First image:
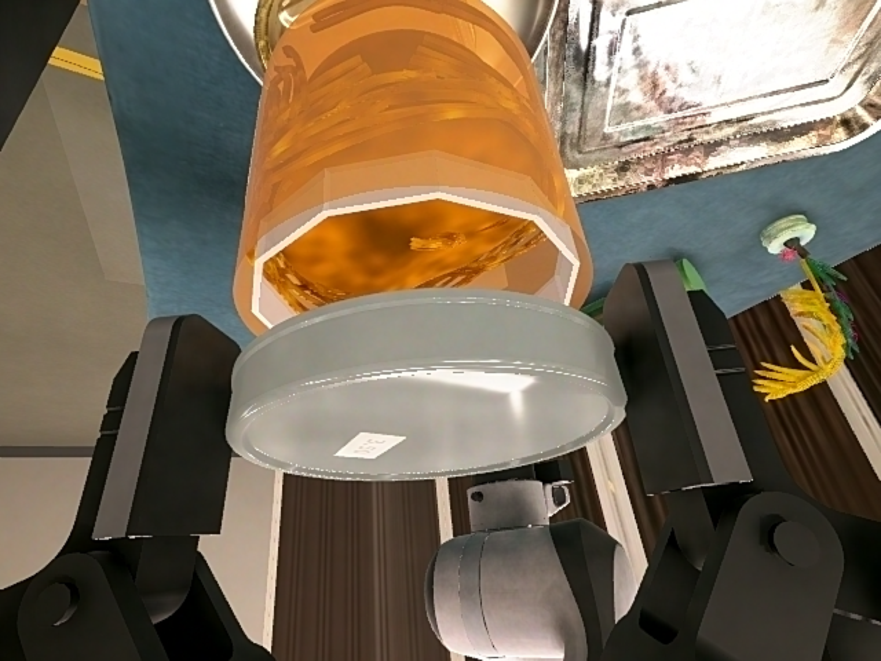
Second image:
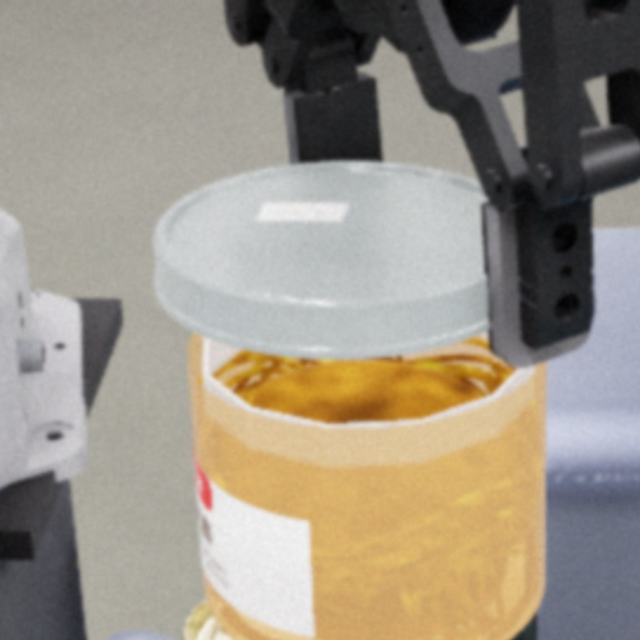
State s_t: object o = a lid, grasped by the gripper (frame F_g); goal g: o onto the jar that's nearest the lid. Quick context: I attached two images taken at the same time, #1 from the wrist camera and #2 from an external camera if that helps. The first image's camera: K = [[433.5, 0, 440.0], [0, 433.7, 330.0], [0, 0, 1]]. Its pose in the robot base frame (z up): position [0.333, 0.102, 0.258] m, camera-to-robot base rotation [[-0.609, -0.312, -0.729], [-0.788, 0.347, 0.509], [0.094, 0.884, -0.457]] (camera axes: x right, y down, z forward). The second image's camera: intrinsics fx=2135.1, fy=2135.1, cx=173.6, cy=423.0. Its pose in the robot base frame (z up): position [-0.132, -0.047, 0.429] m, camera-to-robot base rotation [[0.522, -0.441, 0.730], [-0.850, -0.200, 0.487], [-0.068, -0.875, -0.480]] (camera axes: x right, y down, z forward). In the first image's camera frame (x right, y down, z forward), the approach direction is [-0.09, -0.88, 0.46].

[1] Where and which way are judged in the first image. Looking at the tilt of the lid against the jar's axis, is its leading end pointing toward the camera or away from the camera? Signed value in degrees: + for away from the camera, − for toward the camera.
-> 2
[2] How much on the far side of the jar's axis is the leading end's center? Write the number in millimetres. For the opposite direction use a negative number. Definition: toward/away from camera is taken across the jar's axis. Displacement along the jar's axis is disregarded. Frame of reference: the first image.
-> 5.7
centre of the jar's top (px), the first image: [418, 310]
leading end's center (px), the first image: [428, 389]
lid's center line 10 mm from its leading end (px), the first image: [431, 430]
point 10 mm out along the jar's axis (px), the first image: [421, 346]
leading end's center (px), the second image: [341, 279]
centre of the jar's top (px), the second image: [365, 346]
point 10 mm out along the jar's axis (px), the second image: [364, 307]
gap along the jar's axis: 18.7 mm
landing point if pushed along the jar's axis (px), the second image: [344, 352]
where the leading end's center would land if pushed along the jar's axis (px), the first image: [422, 321]
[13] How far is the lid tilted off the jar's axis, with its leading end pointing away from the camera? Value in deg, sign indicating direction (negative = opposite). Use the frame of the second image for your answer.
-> -2
